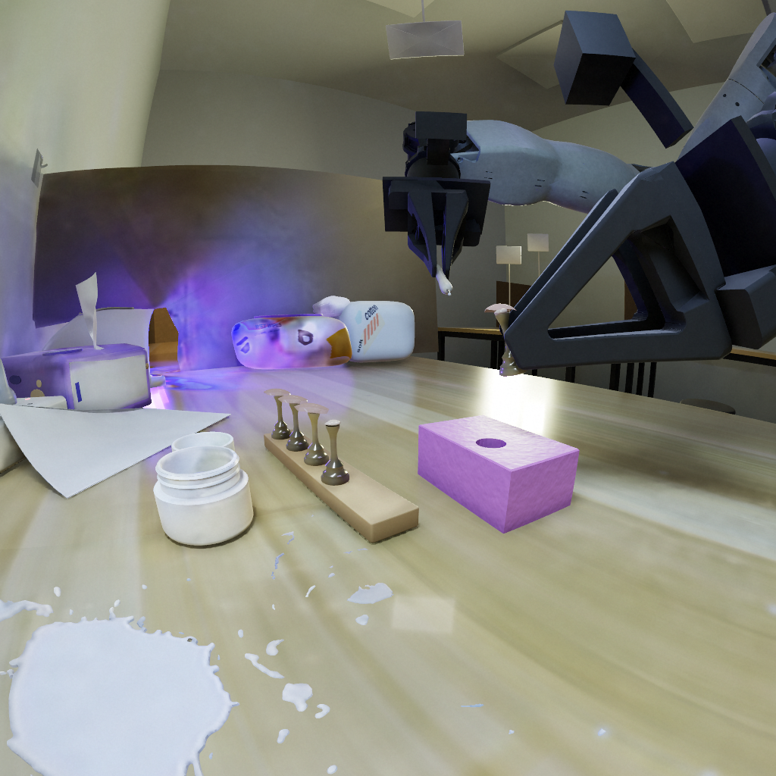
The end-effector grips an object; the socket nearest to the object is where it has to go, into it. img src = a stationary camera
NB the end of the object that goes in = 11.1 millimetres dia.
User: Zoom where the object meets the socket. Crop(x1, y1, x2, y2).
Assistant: crop(370, 280, 590, 500)
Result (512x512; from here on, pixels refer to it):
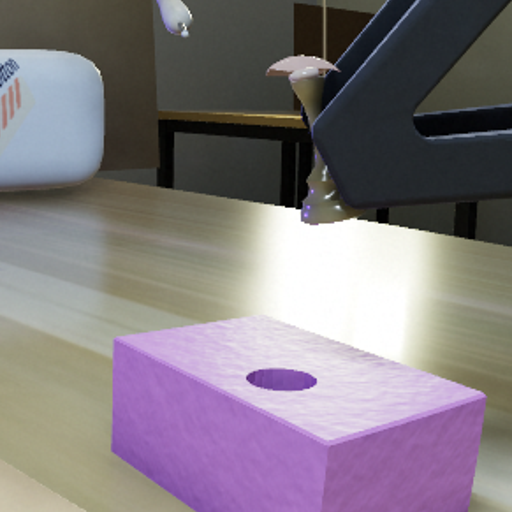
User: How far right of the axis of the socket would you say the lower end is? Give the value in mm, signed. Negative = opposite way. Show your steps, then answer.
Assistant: Lower end at (334, 216), socket at (281, 379)
Gap along the axis ≈ 26.2 mm
Pushed straight in, it lands at (324, 371)
Its miss has a component of 42.3 px right
Scale that way ≈ 5.96 px/mm
Offset = 42.3 / 5.96 = 7.1 mm
=> 7.1
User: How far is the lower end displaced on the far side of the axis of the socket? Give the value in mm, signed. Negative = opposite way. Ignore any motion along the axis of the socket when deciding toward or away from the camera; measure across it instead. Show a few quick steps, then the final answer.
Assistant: Lower end at (334, 216), socket at (281, 379)
Gap along the axis ≈ 26.2 mm
Pushed straight in, it lands at (324, 371)
Its miss has a component of 10.5 px away from the camera
Scale that way ≈ 1.88 px/mm
Offset = 10.5 / 1.88 = 5.6 mm
=> 5.6
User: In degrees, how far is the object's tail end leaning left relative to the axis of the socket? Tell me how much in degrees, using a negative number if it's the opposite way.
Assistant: 13
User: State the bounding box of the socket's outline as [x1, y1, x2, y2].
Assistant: [246, 368, 317, 391]
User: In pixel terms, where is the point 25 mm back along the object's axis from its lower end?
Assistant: (304, 64)
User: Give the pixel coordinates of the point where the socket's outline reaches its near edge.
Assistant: (279, 391)
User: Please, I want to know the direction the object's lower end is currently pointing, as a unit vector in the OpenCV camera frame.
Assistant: [0.23, 0.96, 0.15]
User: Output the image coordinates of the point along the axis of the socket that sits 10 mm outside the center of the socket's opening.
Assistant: (285, 320)
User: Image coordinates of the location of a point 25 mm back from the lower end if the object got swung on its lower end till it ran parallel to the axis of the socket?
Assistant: (339, 61)
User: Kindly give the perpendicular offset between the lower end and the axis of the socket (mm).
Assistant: 9.0 mm
